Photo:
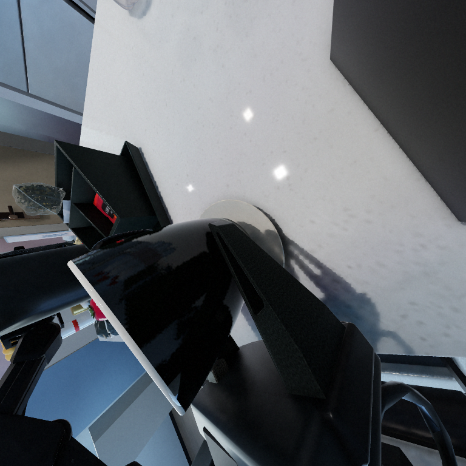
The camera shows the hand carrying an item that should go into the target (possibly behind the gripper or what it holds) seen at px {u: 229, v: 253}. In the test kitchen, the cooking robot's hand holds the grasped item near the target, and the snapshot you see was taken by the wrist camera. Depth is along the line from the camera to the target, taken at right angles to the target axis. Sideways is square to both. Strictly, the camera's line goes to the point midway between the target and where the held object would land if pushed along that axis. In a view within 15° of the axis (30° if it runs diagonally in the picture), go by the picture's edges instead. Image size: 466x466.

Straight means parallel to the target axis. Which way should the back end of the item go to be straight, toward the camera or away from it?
Toward the camera, by 9°.
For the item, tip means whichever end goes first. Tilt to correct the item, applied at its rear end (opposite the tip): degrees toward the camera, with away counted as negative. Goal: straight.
9°
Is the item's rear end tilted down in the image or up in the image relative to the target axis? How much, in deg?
Down, 11°
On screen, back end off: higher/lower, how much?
Lower, 11°
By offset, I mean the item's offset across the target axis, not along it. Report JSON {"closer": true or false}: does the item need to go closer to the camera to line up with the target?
{"closer": false}
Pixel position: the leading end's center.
(226, 247)
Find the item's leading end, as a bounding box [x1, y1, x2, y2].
[203, 217, 256, 274]
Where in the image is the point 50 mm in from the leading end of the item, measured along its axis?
(188, 280)
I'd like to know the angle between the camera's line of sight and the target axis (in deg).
39°
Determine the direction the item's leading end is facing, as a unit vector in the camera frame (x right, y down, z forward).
[0.54, -0.40, 0.74]
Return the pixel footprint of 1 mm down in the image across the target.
0.9
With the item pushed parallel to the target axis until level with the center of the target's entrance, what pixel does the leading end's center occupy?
(233, 244)
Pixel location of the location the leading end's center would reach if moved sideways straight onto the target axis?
(222, 257)
